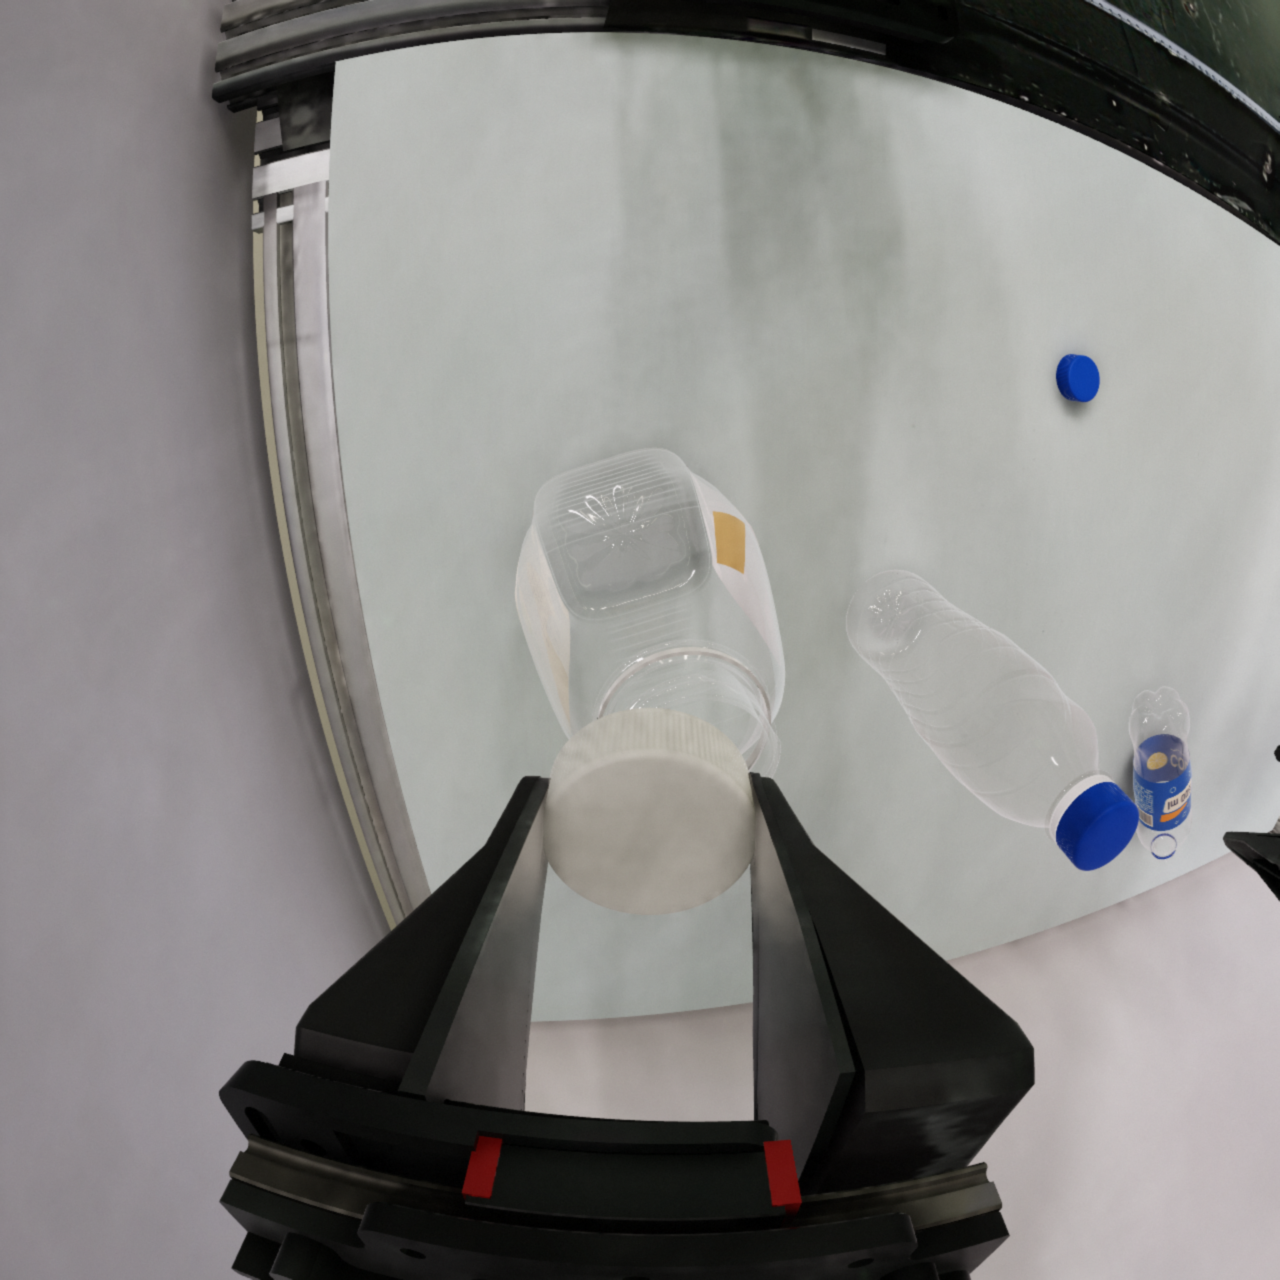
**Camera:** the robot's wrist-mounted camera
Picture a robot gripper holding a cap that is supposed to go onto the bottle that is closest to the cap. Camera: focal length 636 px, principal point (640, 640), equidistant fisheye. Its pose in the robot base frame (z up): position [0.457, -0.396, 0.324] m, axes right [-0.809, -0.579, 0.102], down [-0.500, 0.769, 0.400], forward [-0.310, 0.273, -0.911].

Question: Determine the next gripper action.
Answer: Tilt the cap's rear end 6.6° right and 2.6° farther from the camera, pivoting on its leading end. Move the cap 1.1 cm right. Then slide it straight on.

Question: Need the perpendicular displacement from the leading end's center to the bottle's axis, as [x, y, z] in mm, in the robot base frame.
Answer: [-7.7, -8.1, 0.0]

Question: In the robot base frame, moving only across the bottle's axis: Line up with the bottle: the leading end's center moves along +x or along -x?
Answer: -x

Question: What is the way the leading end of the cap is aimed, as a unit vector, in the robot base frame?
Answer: [-0.11, -0.06, -0.99]

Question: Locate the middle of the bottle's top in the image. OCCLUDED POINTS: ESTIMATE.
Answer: (696, 768)

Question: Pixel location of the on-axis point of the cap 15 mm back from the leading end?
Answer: (649, 841)

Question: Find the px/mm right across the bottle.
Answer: 4.6

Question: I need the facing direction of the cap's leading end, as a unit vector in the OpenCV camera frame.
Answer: [0.02, -0.38, 0.92]

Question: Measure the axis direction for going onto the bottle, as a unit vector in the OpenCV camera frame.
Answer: [-0.10, -0.40, 0.91]

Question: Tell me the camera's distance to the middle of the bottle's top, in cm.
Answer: 14.0 cm

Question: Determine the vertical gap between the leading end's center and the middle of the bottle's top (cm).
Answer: 0.6 cm

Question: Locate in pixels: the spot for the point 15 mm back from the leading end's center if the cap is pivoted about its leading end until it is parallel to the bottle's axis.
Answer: (658, 842)

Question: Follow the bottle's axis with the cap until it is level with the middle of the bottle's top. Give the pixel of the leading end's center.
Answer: (646, 779)

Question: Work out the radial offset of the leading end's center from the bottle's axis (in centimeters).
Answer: 1.1 cm
